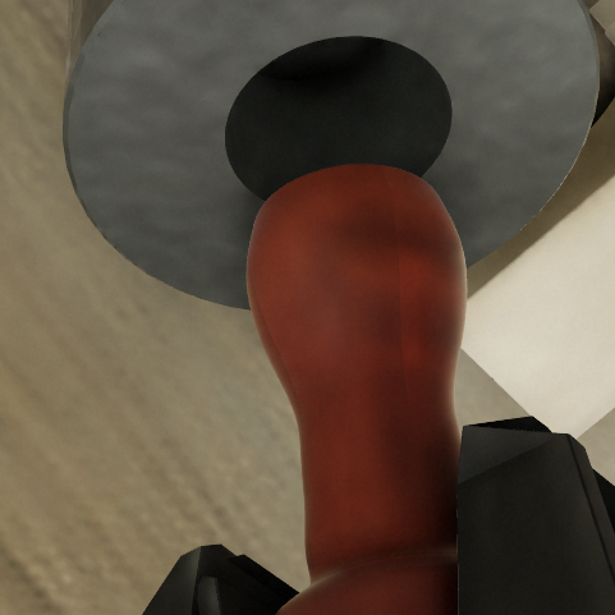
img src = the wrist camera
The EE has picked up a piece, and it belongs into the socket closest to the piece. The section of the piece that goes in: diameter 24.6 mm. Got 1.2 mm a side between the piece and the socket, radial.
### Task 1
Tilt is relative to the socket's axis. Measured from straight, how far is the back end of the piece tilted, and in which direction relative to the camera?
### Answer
8.3°, away from the camera
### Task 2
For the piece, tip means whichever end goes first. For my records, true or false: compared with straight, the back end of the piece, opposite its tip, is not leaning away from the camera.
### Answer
False
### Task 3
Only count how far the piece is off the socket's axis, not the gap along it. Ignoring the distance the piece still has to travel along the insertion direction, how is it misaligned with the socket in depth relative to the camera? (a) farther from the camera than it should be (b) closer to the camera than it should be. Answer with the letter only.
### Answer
a
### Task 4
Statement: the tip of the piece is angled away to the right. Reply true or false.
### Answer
true
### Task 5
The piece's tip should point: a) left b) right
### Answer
a
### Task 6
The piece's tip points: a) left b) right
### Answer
b
